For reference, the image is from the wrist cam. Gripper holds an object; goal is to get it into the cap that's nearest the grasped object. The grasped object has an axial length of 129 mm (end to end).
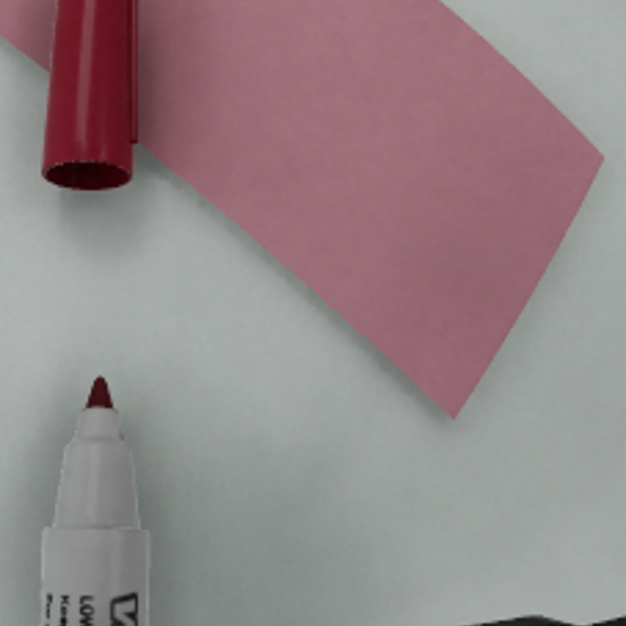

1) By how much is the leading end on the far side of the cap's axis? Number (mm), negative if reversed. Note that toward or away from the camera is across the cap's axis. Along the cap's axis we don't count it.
2

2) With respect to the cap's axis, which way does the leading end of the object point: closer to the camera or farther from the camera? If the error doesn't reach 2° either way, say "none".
farther

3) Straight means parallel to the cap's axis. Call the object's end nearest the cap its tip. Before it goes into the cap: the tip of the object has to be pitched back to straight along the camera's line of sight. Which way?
Toward the lens
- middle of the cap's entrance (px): x=87, y=176
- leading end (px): x=100, y=374
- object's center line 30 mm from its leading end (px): x=95, y=561
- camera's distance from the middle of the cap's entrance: 11.5 cm
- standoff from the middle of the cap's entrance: 33 mm
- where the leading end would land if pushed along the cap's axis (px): x=105, y=181
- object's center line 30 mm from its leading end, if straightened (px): x=95, y=557
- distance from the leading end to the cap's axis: 4 mm
